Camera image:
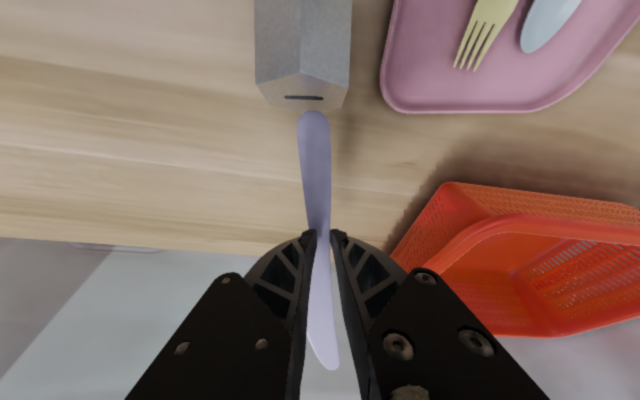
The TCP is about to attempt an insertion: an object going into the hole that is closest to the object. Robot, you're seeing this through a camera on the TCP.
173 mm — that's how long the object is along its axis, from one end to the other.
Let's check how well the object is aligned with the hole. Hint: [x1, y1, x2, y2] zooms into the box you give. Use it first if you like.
[210, 80, 380, 250]
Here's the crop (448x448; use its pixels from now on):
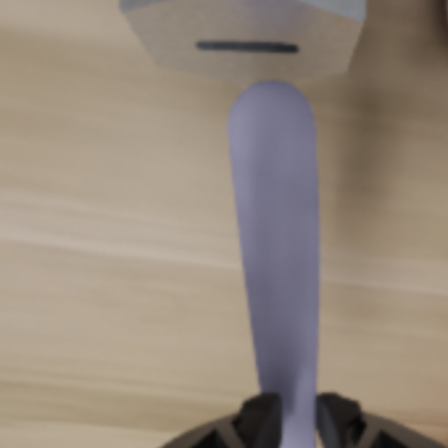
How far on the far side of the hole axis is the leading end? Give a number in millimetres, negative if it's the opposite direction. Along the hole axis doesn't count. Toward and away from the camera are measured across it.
1.6
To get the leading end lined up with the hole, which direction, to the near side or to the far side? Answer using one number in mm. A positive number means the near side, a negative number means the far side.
1.6
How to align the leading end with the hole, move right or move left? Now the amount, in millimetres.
5.2 mm left
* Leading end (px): (270, 81)
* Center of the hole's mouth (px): (247, 46)
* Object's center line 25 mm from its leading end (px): (275, 197)
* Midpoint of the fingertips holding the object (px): (290, 426)
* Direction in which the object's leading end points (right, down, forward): [-0.03, -0.99, -0.14]
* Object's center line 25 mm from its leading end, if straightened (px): (268, 197)
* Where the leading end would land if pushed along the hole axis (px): (271, 51)
